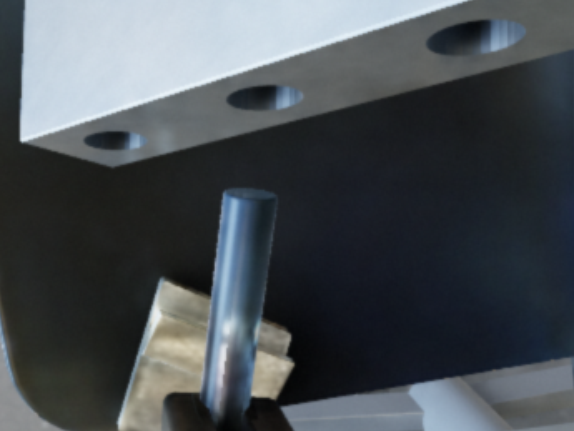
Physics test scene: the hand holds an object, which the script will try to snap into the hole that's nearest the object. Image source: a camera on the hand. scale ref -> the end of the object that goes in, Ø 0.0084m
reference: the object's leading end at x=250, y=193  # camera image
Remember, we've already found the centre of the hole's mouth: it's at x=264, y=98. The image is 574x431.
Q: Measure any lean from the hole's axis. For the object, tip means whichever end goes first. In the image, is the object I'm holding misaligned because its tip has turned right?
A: Yes
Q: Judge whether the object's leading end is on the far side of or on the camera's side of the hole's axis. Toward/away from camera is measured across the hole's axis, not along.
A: camera's side
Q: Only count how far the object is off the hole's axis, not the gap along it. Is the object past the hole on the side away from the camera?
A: No
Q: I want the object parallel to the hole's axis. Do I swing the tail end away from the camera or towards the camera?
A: towards
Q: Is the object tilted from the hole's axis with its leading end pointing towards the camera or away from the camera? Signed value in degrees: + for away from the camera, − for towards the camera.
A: -25.8
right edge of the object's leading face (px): x=278, y=195
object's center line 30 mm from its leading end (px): x=228, y=367
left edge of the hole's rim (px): x=226, y=100
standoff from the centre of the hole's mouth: 16.0 mm
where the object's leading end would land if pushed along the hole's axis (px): x=251, y=95
